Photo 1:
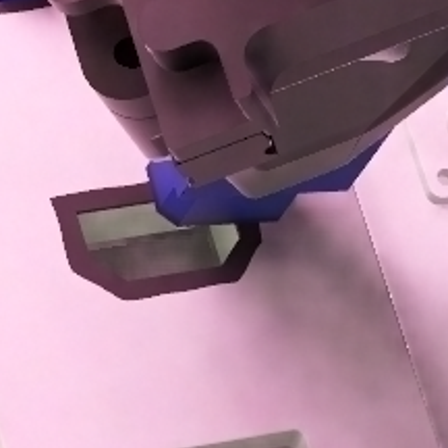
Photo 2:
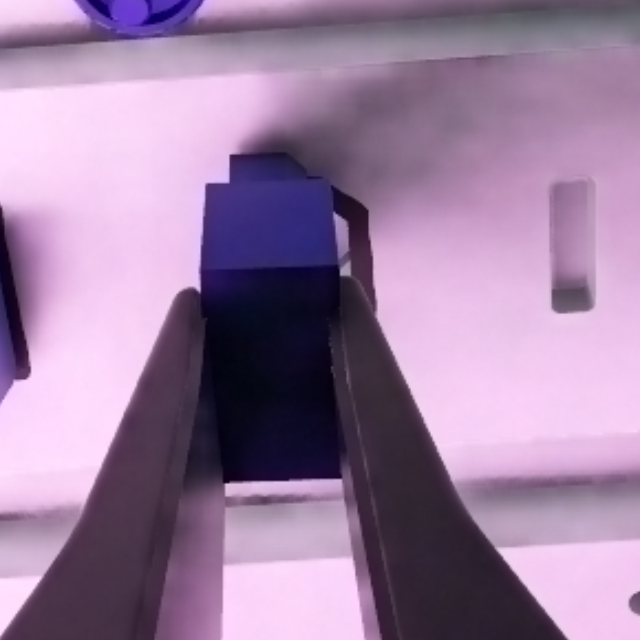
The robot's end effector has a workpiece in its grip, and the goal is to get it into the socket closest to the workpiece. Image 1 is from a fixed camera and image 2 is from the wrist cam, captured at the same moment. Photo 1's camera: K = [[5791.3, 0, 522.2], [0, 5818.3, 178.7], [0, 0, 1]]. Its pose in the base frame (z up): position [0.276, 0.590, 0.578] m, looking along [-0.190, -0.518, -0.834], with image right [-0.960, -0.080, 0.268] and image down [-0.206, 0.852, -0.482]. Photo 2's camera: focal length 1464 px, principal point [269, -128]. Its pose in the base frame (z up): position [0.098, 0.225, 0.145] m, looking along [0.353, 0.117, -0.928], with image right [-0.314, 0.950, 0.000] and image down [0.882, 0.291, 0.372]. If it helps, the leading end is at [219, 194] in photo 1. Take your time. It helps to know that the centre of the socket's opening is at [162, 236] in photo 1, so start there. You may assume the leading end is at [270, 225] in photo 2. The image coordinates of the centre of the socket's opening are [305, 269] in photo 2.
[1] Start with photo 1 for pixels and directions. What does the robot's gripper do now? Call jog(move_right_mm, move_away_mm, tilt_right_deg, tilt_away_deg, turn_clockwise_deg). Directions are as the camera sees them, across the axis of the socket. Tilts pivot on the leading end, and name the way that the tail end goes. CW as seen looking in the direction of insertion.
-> jog(-3.8, -7.0, -6, -3, 0)
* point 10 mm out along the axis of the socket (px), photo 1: [182, 194]
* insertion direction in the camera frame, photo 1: [-0.27, 0.48, 0.83]
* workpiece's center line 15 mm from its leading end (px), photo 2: [272, 304]
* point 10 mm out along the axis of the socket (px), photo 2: [308, 331]
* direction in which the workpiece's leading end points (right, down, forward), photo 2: [-0.01, -0.26, 0.97]
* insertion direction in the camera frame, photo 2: [0.00, -0.37, 0.93]
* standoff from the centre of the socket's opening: 2 mm
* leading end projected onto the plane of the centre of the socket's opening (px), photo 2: [270, 213]
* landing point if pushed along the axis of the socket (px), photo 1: [215, 203]
